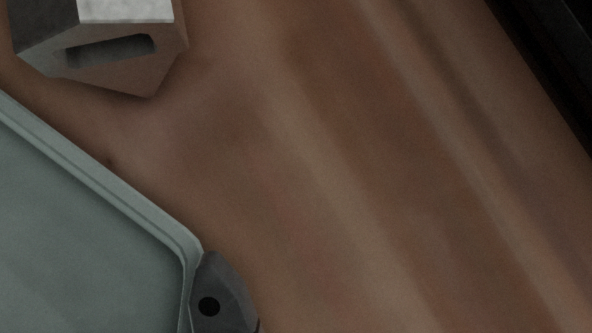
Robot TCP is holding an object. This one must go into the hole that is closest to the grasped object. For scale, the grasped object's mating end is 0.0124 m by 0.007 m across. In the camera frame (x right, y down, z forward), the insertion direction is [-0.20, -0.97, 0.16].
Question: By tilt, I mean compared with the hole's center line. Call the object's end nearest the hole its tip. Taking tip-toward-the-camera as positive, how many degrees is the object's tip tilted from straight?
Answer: 24 degrees
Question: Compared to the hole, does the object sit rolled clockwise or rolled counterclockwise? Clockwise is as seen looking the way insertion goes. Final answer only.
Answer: Counterclockwise
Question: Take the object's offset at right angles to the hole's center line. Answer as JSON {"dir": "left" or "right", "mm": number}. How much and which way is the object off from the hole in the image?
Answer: {"dir": "right", "mm": 11.5}
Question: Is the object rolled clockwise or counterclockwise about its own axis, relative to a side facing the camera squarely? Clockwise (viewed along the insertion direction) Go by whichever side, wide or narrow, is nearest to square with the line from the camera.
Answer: Counterclockwise
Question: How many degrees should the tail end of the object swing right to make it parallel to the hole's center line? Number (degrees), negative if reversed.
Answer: -6
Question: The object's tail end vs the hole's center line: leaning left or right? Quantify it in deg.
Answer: Right, 6 degrees
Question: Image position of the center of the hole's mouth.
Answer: [107, 51]
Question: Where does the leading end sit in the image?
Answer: [206, 257]
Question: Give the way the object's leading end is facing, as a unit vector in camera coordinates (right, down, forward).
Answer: [-0.22, -0.94, -0.27]
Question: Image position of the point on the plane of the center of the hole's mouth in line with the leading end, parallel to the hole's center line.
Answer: [167, 41]
